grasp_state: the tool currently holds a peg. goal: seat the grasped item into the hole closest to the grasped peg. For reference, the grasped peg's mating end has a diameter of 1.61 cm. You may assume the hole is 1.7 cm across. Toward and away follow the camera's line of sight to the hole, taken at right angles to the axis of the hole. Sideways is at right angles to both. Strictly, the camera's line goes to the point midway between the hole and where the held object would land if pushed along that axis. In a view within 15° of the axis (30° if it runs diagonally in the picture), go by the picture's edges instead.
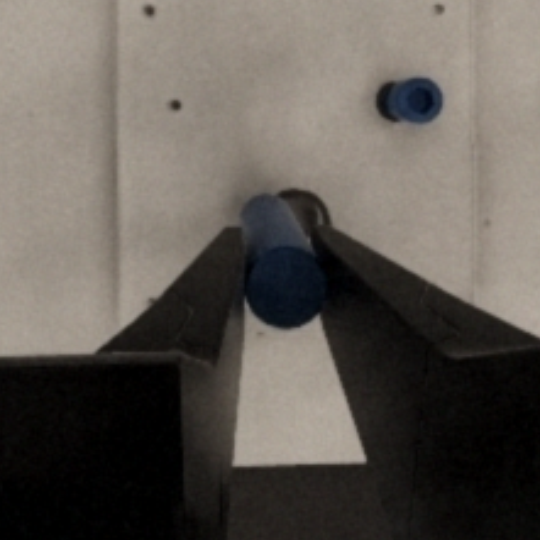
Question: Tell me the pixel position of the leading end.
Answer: (266, 220)
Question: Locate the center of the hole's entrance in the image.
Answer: (296, 224)
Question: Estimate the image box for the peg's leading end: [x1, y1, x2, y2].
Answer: [239, 193, 292, 247]
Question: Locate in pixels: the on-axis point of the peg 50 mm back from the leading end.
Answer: (286, 287)
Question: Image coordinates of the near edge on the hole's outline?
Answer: (284, 199)
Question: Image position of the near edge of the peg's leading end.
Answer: (255, 195)
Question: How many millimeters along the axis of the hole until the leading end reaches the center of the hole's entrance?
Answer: Unclear from this far: about 0 to 10 mm. A closer look would settle it.
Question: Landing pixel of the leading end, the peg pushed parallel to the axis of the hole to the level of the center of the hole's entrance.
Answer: (264, 215)
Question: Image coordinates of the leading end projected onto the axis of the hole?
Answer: (298, 229)
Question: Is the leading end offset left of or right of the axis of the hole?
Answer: Left
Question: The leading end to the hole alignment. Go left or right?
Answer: Right
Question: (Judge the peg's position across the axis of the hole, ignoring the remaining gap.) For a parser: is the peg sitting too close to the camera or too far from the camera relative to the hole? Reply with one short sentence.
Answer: It is too close to the camera.
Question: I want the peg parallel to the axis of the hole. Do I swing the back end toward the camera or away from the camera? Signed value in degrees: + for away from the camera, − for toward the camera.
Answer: -0.4
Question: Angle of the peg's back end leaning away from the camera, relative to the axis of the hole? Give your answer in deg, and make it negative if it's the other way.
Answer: 0.4
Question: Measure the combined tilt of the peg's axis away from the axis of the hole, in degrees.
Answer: 0.5°
